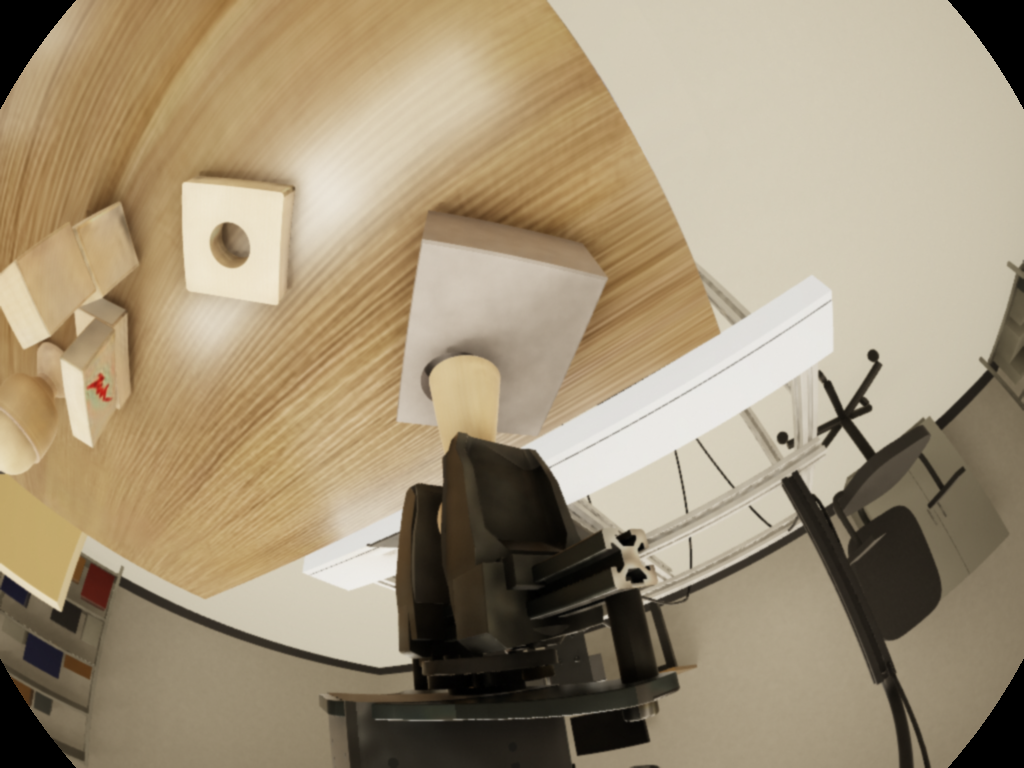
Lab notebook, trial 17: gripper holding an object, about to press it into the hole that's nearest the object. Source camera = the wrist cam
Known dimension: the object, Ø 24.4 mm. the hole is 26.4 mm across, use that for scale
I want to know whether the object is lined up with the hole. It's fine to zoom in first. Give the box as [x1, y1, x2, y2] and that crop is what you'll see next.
[390, 330, 540, 480]
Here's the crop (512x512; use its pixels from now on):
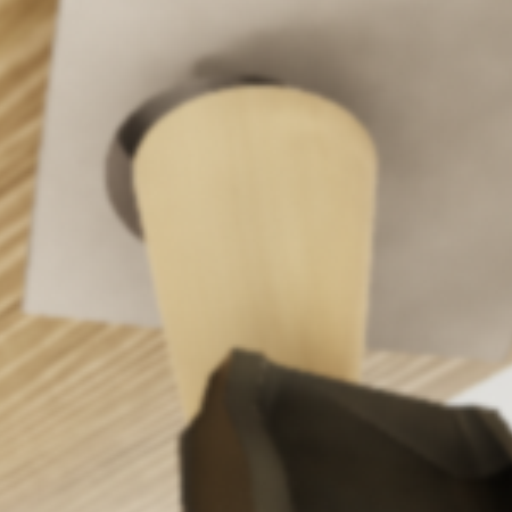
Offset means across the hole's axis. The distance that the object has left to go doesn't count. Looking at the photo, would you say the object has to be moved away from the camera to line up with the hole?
Yes
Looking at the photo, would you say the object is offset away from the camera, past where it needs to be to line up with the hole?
No
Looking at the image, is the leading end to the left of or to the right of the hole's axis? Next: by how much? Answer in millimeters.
Right, 3 mm
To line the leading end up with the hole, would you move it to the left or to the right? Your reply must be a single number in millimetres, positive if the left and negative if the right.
3
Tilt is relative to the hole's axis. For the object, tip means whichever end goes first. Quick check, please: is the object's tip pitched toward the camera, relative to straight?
Yes
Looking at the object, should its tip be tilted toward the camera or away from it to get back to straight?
away
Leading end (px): (255, 170)
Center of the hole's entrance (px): (230, 177)
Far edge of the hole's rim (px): (235, 267)
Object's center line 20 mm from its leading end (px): (266, 336)
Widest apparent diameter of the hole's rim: 251 px
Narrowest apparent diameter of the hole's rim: 192 px
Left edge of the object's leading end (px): (133, 176)
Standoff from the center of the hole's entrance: 5 mm
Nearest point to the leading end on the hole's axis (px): (231, 207)
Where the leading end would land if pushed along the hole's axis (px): (253, 140)
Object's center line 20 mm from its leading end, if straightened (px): (263, 315)
